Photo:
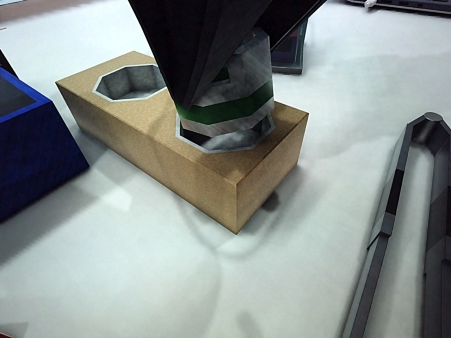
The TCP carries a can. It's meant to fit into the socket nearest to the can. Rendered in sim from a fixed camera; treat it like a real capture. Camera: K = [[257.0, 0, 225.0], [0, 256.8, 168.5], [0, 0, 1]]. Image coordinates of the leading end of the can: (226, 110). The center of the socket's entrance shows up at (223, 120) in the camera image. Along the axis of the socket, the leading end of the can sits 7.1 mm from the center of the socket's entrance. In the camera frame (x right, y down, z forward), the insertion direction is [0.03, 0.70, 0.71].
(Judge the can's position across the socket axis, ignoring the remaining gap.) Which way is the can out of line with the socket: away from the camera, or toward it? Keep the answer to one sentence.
It is out of line toward the camera.

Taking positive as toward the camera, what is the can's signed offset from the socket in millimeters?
+2 mm

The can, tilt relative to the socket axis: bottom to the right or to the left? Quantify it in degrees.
9° right

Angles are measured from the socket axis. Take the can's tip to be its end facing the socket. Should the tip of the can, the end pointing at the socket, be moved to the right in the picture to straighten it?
No

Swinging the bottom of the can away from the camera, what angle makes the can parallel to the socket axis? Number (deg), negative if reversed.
5

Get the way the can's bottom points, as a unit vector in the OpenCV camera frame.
[0.19, 0.75, 0.64]

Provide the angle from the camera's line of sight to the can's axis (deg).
63

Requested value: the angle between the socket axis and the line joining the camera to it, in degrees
55

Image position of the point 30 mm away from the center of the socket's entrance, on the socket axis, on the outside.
(221, 59)

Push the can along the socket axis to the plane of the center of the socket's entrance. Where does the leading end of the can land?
(226, 122)
